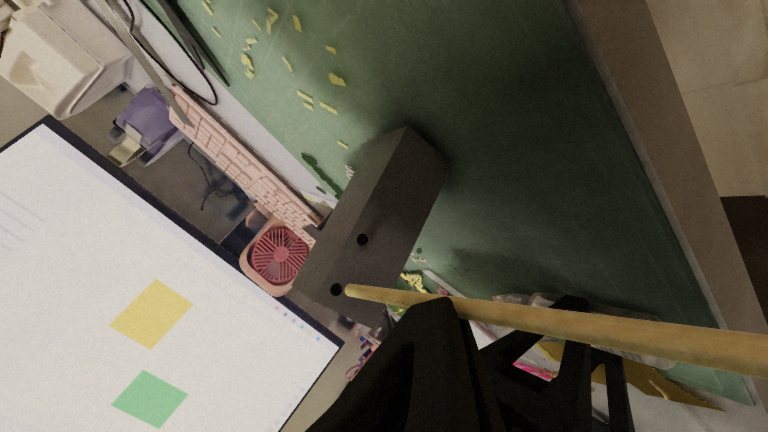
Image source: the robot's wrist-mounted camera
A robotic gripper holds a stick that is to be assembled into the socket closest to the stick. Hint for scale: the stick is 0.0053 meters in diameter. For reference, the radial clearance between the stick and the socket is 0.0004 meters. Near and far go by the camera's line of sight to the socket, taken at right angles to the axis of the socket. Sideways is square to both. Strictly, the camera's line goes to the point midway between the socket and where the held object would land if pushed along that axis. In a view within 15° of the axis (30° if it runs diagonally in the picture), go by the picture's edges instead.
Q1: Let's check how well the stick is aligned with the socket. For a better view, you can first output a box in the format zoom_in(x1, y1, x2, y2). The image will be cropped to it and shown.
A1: zoom_in(290, 240, 390, 340)
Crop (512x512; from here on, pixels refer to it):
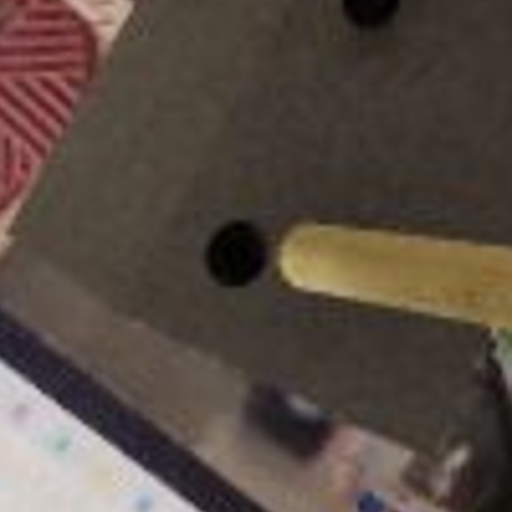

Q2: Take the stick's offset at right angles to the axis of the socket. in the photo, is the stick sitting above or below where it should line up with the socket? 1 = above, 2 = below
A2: 1

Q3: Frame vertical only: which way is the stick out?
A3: Toward the top

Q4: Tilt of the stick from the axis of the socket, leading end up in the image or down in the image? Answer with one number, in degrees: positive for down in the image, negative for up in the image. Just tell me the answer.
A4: 7

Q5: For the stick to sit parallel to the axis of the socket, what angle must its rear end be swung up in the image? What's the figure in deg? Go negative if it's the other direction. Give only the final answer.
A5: -7

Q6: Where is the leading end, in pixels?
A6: (305, 255)

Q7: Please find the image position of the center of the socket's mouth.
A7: (237, 253)

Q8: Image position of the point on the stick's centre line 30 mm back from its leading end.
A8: (491, 285)

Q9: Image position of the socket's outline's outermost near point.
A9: (210, 240)

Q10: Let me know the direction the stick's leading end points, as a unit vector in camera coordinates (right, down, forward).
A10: [-0.52, 0.12, 0.84]

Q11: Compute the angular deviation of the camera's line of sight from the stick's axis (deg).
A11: 26°

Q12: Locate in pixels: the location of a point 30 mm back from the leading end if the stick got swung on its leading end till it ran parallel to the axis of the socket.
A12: (481, 340)

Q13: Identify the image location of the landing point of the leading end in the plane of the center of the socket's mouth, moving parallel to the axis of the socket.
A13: (245, 226)
